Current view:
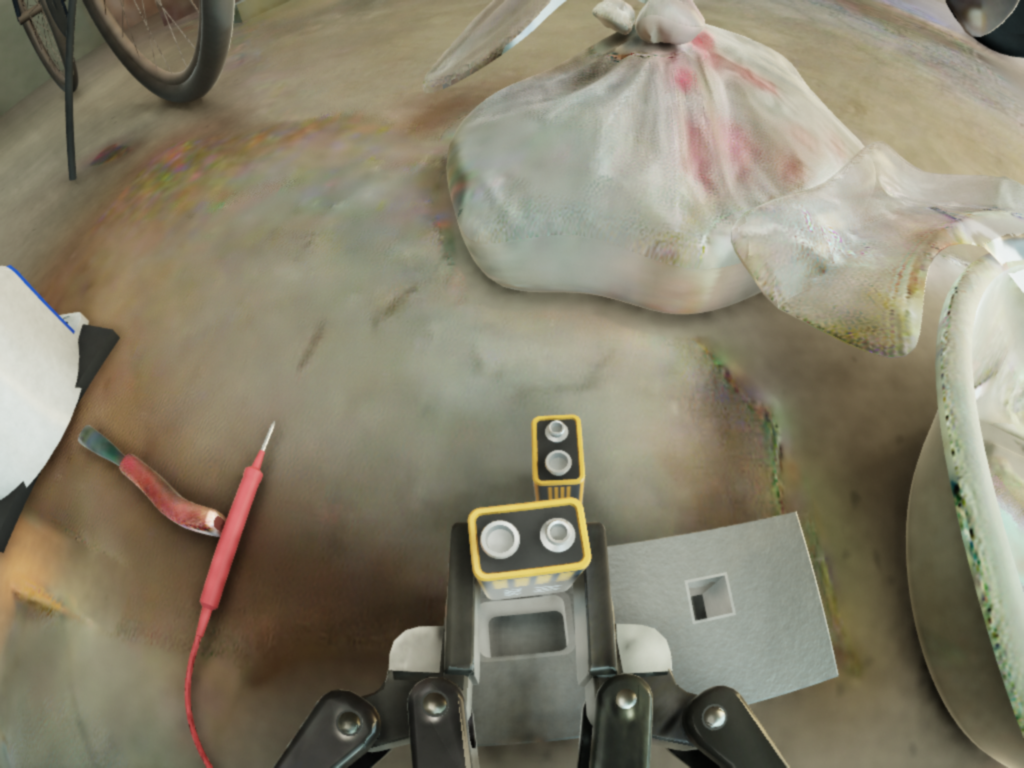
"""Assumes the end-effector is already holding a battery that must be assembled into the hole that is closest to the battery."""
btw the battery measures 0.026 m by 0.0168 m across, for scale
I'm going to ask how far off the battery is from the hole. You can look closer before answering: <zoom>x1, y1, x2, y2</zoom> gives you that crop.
<zoom>420, 430, 700, 710</zoom>
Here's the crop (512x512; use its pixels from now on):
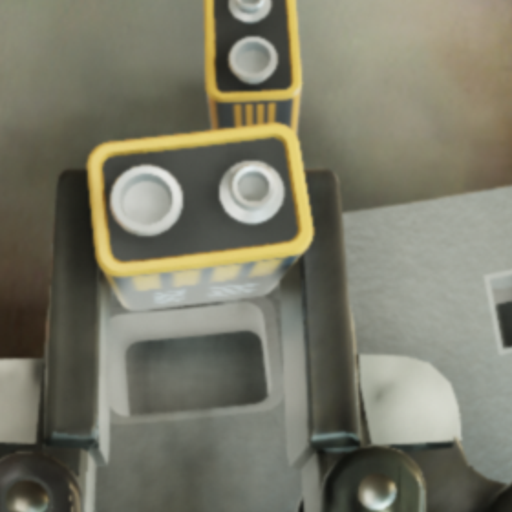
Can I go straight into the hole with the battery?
No. Swing the battery's tail end 4 deg left and 6 deg up in the image, pivoting on its bottom. Shift the battery 2 mm left and 17 mm down in the image. Then guide it straight in.
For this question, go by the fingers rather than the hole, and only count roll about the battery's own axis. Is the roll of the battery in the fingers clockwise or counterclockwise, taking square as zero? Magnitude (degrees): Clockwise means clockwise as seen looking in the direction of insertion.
7 deg counterclockwise
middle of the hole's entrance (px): (186,359)
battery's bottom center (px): (193,254)
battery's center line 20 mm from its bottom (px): (195,233)
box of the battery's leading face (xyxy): [109, 196, 279, 313]
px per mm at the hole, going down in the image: 5.8
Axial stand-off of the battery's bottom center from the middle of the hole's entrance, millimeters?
Can't tell exactly from nearly end-on: roughly 3 to 20 mm. A look from the side would help.
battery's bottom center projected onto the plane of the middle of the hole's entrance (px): (196,265)
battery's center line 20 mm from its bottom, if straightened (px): (185,220)
